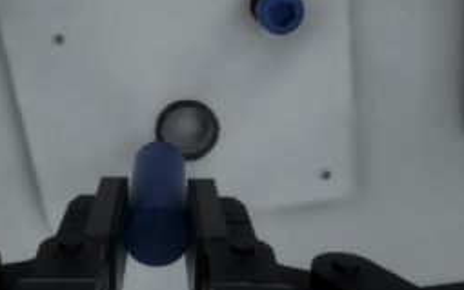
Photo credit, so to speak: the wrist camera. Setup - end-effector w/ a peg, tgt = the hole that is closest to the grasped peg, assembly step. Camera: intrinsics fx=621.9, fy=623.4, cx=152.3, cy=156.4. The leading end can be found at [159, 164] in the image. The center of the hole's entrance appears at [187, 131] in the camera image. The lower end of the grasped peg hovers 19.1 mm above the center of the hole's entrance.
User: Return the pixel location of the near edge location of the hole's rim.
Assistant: [186, 106]
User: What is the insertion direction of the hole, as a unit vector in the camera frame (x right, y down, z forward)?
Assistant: [0.01, -0.36, 0.93]
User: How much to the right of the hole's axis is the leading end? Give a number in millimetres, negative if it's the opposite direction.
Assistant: -10
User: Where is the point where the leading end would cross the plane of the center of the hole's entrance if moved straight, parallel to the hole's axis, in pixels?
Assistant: [159, 143]
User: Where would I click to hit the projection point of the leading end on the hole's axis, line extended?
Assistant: [189, 150]
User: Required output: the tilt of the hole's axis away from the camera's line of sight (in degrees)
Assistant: 18.9°
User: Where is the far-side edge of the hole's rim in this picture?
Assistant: [188, 154]
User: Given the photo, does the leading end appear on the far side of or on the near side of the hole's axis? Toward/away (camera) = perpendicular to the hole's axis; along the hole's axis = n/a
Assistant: far side
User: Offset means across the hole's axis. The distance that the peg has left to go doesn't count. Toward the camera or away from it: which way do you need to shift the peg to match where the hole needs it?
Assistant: Toward
